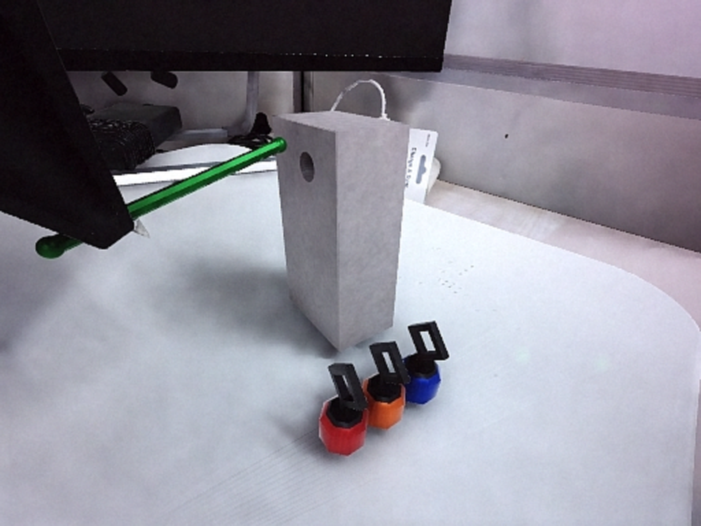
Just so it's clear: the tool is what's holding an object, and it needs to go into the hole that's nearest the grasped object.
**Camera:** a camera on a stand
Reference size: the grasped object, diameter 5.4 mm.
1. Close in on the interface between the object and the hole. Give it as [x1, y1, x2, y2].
[200, 70, 360, 230]
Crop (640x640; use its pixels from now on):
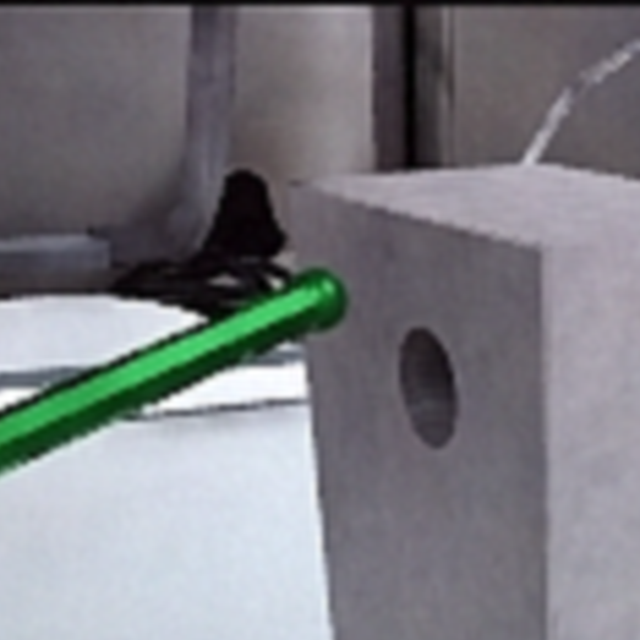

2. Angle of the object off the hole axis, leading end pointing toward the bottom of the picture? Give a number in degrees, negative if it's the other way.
-14

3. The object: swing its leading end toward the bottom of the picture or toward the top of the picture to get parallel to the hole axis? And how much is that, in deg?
Down, 14°

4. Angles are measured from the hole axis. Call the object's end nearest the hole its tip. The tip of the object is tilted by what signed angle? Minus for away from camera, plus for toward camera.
-13°

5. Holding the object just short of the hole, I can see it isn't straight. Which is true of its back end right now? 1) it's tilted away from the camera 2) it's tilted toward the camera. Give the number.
2

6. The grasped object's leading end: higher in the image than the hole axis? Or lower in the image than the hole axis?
Higher

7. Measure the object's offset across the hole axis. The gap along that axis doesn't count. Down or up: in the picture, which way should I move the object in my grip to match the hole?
down

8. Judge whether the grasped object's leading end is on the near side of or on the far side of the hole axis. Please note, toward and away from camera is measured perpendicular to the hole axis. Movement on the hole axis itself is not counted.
Far side

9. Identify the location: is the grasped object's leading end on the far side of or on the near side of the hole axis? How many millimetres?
Far side, 1.9 mm
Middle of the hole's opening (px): (427, 388)
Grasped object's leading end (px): (339, 290)
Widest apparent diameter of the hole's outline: 123 px
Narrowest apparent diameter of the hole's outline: 54 px
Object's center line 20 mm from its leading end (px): (161, 370)
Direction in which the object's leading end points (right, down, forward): [0.62, -0.53, 0.58]
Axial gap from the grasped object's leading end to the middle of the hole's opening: 6.2 mm
